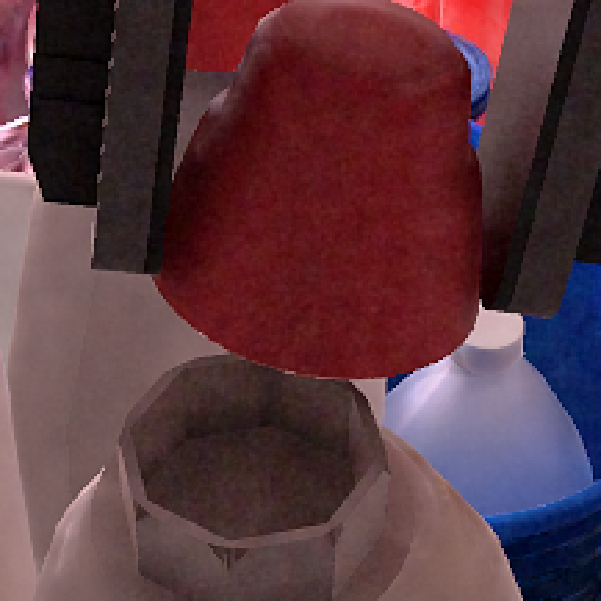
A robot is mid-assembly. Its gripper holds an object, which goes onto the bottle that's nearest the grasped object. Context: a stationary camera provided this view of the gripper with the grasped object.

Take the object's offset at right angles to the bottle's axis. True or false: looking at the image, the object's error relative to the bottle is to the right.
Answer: True
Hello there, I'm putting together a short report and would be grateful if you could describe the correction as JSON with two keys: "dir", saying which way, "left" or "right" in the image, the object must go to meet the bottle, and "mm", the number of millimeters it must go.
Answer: {"dir": "left", "mm": 6.2}
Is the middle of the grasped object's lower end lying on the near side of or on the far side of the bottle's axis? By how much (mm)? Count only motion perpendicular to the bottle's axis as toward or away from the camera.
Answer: 13.8 mm to the far side
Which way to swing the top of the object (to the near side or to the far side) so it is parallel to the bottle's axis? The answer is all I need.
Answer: near side
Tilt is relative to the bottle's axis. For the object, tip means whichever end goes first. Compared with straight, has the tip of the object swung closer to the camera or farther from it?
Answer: closer
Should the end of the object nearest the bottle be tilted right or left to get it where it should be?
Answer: right
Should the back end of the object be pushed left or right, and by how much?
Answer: Left, 10°
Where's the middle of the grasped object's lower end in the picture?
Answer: (313, 280)
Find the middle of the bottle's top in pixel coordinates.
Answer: (252, 444)
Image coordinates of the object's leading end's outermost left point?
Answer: (145, 255)
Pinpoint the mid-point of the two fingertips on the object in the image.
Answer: (328, 201)
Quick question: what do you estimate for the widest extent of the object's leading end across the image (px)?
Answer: 337
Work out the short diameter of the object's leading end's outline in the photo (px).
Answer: 192
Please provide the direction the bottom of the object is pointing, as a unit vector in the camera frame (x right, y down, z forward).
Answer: [-0.18, 0.73, 0.66]
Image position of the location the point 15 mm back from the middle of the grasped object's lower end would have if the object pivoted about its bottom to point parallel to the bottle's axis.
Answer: (315, 166)
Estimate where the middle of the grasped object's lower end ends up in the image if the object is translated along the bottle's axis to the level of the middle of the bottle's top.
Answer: (311, 349)
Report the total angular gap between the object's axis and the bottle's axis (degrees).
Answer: 13
